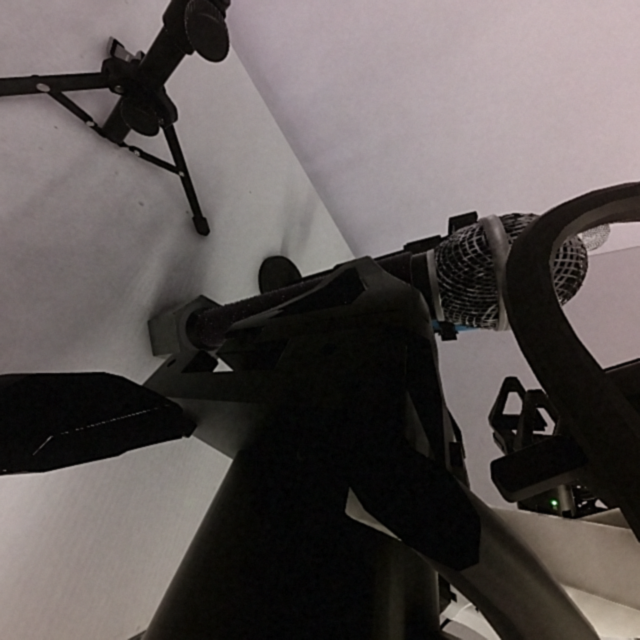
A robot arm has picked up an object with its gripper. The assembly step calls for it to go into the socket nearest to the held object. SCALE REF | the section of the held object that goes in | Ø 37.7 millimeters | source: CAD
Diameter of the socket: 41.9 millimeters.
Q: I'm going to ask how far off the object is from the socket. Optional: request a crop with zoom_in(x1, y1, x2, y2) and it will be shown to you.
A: zoom_in(150, 280, 250, 380)
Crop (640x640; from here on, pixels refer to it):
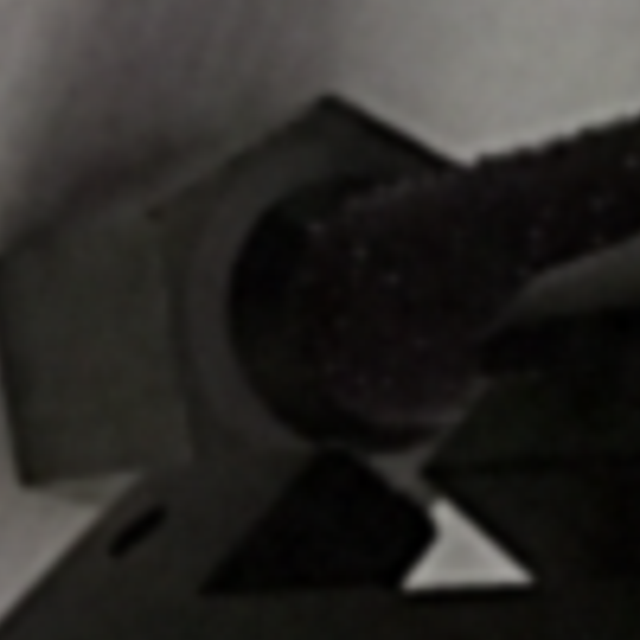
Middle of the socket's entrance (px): (373, 313)
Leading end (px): (404, 307)
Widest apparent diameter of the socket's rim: 286 px
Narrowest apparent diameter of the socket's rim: 265 px
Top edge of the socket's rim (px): (340, 174)
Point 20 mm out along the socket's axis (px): (459, 296)
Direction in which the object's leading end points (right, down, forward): [-0.85, 0.13, 0.51]
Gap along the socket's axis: 2.6 mm
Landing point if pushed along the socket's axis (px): (393, 309)
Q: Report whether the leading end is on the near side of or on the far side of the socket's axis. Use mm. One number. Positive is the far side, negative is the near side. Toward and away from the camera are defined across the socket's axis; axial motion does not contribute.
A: 3.3
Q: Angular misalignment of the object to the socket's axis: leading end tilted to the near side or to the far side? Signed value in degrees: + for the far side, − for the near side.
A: 1
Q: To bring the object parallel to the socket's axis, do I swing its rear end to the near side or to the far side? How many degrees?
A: Far side, 1°
